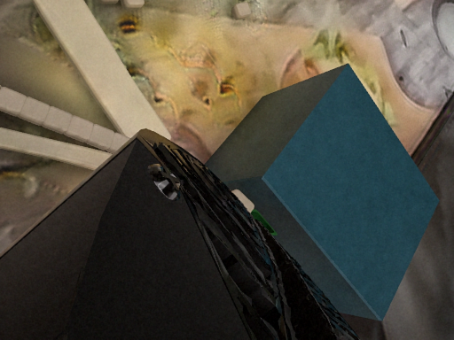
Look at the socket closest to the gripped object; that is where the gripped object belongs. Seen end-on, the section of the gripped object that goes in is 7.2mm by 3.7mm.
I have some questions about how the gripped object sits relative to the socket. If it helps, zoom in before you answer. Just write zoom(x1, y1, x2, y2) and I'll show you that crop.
zoom(180, 130, 300, 250)
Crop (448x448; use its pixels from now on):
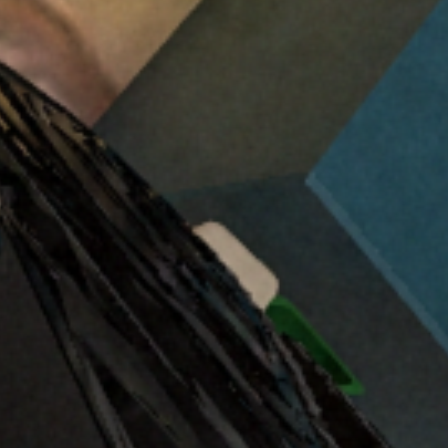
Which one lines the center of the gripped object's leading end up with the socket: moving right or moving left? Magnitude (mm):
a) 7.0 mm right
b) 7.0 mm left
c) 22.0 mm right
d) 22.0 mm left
a
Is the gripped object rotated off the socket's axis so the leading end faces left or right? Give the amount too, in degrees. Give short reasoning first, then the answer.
Leading end at (239, 252)
10 mm back along its center line: (147, 369)
If it were straight, that would be at (151, 369)
The difference has a component of 3.6 px left
At about 16.21 px/mm, that's 3.6 / 16.21 = 0.2 mm
Its tail end leans asin(0.2 / 10) = 1° that way, so its leading end points right
Answer: Right, 1°
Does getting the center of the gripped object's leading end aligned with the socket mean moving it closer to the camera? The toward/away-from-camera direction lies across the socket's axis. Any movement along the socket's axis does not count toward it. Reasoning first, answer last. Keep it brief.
Leading end at (239, 252), socket at (302, 345)
Gap along the axis ≈ 1.2 mm
Pushed straight in, it lands at (249, 239)
Its miss has a component of 53.8 px closer to the camera
Scale that way ≈ 6.54 px/mm
Offset = 53.8 / 6.54 = 8.2 mm
Answer: No
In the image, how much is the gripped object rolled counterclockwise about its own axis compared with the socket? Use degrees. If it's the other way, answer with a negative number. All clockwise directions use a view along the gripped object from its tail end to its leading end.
11
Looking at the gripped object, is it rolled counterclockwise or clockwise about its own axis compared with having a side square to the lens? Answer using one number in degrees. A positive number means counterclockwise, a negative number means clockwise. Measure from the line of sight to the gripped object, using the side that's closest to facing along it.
-14
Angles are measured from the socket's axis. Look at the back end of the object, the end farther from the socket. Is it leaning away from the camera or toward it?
Away
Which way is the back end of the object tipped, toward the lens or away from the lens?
Away from the lens
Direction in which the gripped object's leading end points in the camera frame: [0.59, -0.70, 0.41]
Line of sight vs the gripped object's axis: 67°
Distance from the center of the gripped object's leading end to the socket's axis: 10.8 mm
